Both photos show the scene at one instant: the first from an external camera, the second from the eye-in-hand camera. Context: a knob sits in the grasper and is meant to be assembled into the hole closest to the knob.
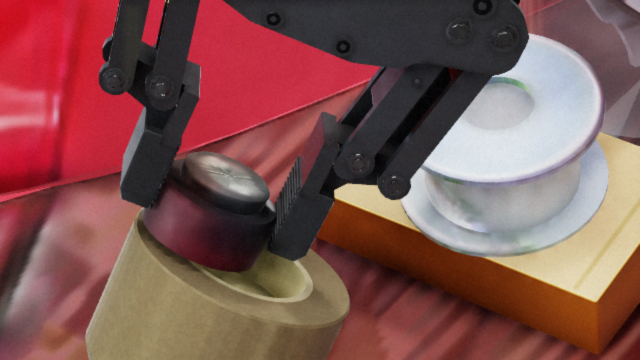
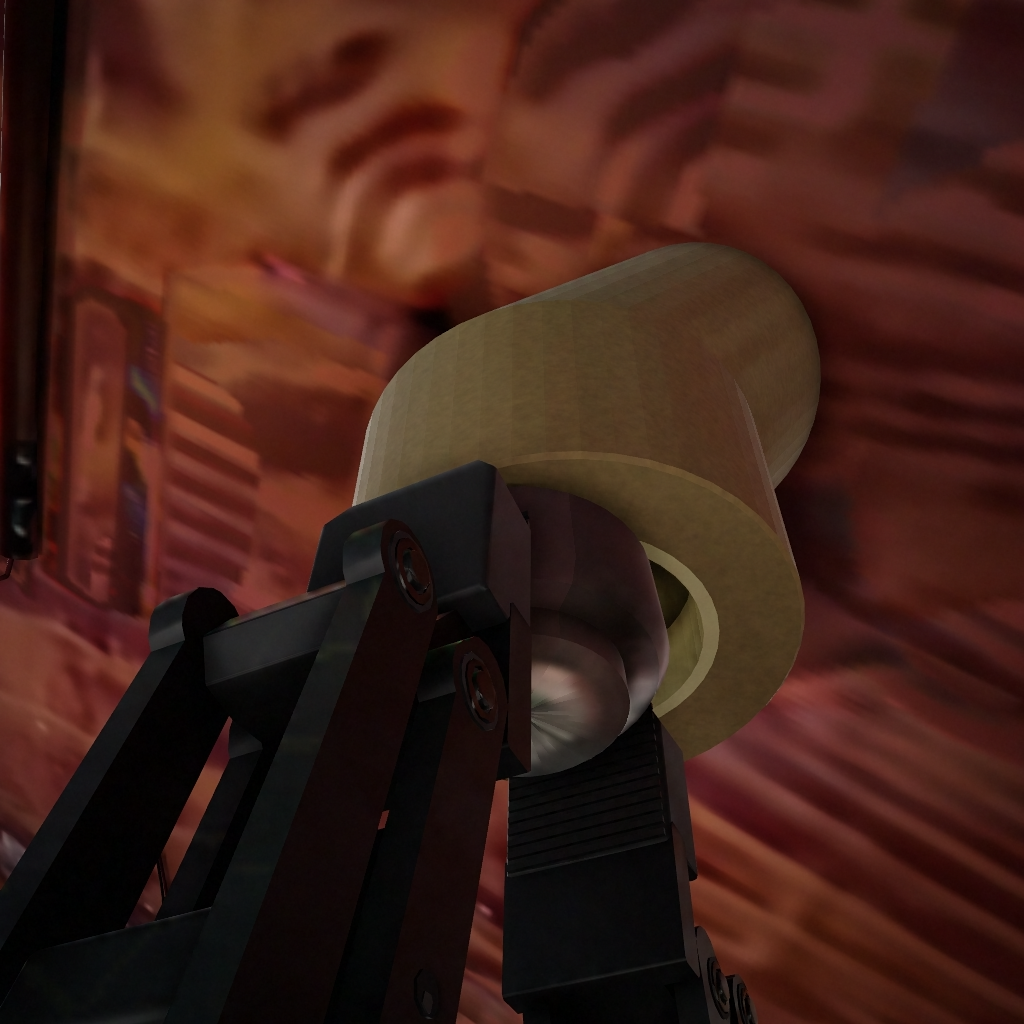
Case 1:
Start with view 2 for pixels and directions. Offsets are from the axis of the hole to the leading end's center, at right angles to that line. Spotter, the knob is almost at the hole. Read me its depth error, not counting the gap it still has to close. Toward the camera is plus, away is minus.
+10.6 mm
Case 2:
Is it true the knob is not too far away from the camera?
Yes
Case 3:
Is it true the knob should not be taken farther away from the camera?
No
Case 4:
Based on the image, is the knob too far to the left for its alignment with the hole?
Yes
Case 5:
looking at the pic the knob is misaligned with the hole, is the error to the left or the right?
to the left
